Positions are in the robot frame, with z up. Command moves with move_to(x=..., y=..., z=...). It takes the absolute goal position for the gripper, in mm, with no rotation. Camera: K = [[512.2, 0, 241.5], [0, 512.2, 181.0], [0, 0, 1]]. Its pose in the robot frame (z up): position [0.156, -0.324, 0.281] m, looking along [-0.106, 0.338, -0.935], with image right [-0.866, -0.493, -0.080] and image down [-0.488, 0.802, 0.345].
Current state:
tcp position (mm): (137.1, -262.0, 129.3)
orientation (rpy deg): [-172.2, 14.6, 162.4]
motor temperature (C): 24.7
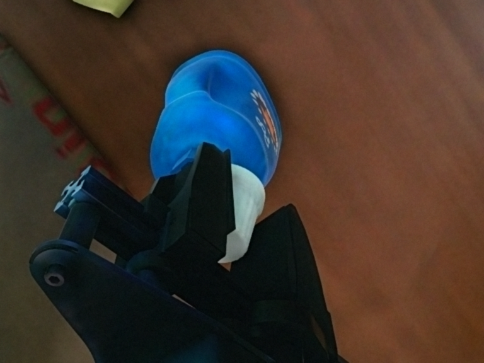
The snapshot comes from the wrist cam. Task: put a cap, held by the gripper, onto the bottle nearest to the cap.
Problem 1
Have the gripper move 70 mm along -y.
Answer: move_to(x=137.1, y=-332.0, z=129.3)
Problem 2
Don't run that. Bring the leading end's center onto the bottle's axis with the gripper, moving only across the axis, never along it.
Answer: move_to(x=146.8, y=-255.8, z=129.3)
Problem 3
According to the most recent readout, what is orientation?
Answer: [-172.2, 14.6, 162.4]
